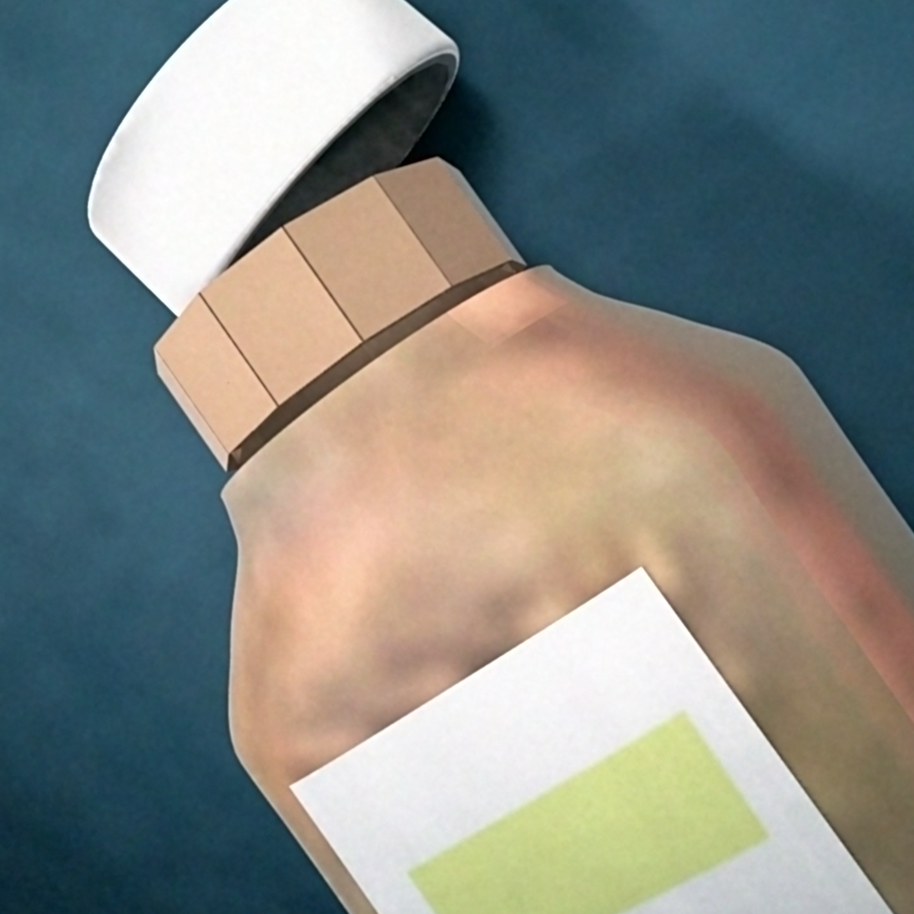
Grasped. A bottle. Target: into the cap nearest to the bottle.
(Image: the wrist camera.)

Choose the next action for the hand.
Swing the bottle's rear end 12° up in the image and 6° away from the camera, pivoting on its leading end. Shift the bottle 7.3 mm up in the image and 10.5 mm away from the camera. Then push it straight in.
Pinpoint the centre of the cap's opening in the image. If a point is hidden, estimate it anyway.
(334, 196)
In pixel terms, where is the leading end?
(311, 270)
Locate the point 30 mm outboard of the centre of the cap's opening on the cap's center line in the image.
(539, 382)
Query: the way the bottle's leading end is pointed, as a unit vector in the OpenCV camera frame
[-0.58, -0.81, 0.04]
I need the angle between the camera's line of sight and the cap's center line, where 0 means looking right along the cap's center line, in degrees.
79°
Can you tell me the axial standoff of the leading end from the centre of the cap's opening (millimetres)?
5.2 mm
